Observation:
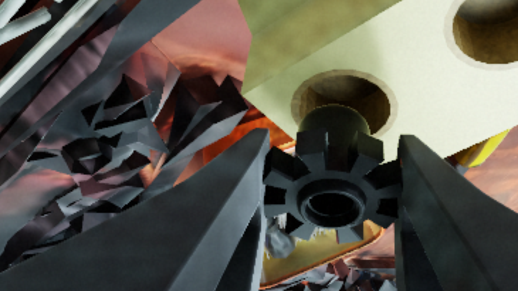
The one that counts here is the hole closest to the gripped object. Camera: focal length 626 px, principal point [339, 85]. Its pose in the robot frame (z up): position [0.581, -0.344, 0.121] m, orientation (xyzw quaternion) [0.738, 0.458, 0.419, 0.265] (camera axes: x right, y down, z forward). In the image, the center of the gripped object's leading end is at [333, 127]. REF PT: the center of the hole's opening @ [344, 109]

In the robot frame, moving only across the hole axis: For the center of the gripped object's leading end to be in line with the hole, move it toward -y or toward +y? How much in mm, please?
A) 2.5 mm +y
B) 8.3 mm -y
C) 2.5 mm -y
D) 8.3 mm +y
A

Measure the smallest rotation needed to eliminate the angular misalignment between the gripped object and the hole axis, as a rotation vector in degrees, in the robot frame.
[1, 1, 0]

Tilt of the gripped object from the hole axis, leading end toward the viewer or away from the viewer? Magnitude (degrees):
Away, 1.0 degrees

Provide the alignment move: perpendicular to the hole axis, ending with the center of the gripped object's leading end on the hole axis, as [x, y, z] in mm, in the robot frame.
[-1.7, 2.5, 0.2]

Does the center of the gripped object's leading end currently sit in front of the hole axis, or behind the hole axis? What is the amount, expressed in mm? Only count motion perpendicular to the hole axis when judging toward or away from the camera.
Behind, 2.4 mm

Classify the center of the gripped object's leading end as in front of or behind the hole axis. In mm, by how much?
Behind, 2.4 mm

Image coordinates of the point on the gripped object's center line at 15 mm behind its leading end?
[331, 187]

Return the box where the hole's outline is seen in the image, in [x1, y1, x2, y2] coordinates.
[298, 75, 390, 141]

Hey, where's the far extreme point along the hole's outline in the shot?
[343, 141]

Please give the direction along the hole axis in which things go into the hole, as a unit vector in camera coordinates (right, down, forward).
[0.02, -0.67, 0.74]

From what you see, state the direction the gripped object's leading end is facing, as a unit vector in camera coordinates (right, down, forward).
[0.02, -0.66, 0.75]

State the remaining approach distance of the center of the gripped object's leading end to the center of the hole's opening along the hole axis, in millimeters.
2.6 mm

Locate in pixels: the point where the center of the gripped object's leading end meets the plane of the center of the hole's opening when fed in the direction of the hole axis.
[334, 118]
